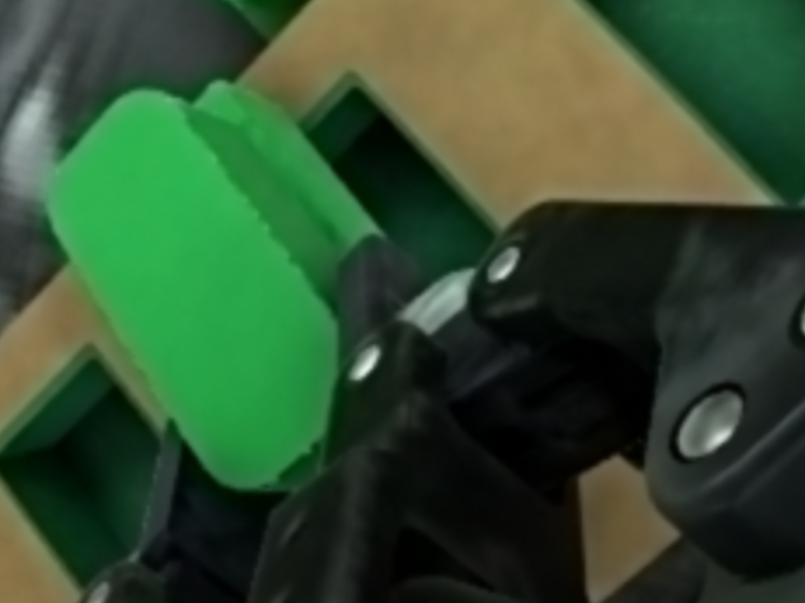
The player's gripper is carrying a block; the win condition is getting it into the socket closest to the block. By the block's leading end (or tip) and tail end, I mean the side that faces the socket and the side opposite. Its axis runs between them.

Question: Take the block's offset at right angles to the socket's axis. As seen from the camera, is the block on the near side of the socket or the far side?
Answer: far
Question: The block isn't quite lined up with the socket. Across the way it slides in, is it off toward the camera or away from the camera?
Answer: away
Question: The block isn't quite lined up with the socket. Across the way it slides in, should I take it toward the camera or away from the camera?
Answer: toward
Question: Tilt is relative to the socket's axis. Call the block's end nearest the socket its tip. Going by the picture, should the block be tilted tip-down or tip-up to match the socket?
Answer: tip-up
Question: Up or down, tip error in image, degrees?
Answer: Down 9°
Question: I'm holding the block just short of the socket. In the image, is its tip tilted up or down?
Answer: Down
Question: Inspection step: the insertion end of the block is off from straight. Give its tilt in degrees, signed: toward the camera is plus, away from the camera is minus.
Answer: 7°
